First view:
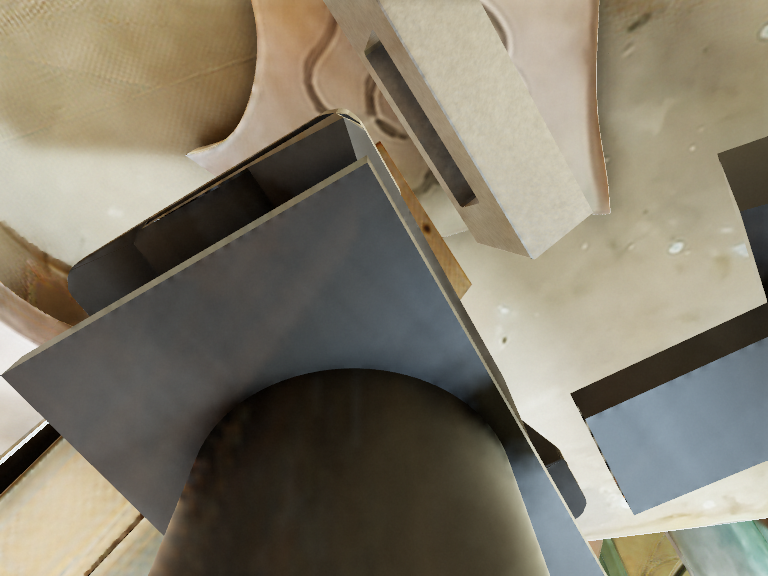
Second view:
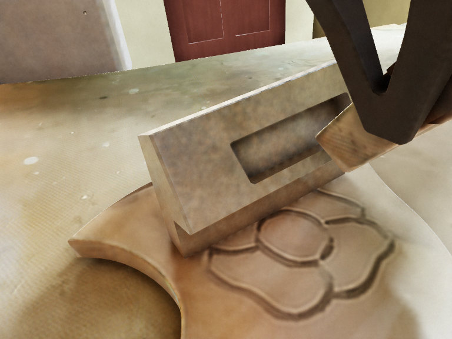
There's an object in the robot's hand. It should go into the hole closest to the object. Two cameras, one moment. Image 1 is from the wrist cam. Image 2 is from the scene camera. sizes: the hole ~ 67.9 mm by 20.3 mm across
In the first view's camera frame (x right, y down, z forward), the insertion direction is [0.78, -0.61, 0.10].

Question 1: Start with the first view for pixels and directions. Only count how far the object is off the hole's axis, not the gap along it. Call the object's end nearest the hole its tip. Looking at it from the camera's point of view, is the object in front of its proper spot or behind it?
behind
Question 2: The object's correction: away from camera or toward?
Toward the camera.
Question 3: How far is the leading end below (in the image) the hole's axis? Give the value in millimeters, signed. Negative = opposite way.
25.3
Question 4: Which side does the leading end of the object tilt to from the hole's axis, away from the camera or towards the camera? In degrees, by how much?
25° away
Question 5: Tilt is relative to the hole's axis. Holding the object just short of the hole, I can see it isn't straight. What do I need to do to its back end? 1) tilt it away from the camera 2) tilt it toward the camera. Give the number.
1
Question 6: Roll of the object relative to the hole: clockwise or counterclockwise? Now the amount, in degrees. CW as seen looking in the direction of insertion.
2° clockwise
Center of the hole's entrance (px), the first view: (422, 128)
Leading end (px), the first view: (415, 224)
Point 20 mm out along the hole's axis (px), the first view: (375, 163)
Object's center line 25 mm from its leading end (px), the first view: (375, 266)
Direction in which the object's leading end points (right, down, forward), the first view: [0.58, -0.65, 0.50]
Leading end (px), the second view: (384, 129)
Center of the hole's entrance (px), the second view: (302, 135)
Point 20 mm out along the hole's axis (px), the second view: (334, 135)
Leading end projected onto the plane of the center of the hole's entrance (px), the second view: (351, 129)
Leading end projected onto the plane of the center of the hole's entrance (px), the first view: (454, 193)
